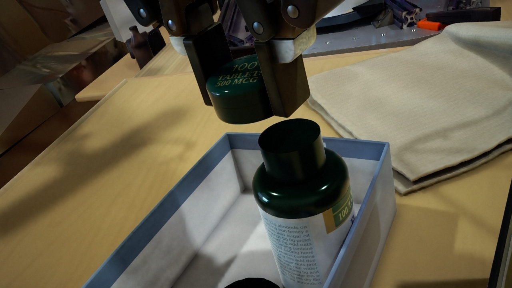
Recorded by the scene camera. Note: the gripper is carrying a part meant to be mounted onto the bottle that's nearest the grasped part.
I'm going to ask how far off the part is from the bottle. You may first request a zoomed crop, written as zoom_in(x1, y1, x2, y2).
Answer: zoom_in(180, 20, 350, 190)
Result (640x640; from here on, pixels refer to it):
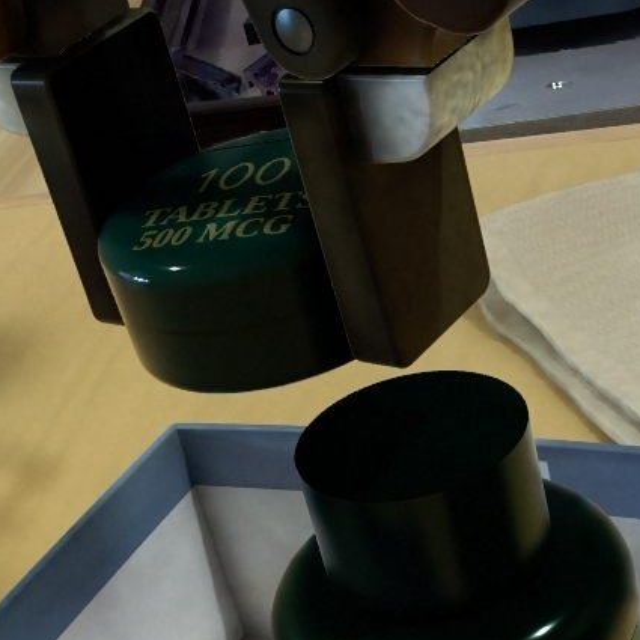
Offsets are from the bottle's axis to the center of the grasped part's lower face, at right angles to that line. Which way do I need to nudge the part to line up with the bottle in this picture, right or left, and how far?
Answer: Right, 12 mm
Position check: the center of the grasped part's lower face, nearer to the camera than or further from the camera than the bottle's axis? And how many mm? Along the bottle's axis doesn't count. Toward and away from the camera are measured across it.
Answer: 10 mm further
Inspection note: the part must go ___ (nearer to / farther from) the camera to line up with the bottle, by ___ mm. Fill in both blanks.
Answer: Nearer to, 10 mm
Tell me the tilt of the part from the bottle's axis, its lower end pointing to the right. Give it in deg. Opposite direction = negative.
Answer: 1.5
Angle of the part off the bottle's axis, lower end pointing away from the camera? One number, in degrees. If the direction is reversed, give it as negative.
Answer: 0.8
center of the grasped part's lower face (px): [283, 312]
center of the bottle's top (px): [409, 432]
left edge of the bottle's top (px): [293, 463]
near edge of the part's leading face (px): [298, 385]
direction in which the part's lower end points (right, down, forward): [0.27, 0.81, 0.52]
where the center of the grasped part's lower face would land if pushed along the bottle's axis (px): [312, 418]
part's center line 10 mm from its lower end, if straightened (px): [264, 244]
